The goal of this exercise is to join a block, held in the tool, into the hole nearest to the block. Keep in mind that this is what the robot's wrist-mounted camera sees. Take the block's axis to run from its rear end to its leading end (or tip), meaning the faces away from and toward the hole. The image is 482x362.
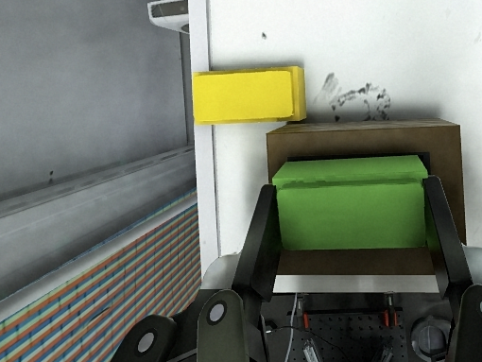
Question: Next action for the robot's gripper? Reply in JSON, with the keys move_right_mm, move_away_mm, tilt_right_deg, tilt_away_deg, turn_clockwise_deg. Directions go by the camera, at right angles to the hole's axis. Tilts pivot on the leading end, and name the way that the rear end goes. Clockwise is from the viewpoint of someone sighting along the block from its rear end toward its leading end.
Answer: {"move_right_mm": 3.1, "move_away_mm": 0.6, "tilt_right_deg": 0, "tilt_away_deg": -5, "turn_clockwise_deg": 1}

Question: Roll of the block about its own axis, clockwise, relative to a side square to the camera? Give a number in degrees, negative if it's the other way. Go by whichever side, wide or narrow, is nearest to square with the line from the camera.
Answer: -9

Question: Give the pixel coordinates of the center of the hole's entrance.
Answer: [358, 190]

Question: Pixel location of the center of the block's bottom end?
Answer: [352, 190]

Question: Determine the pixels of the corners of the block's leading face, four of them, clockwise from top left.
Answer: [285, 161], [417, 154], [421, 219], [292, 222]

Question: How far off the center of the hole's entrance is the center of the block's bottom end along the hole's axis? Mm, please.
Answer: 2 mm

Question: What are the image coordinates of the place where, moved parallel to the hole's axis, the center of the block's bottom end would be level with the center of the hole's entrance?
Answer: [352, 188]

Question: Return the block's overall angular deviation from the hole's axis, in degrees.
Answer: 5°
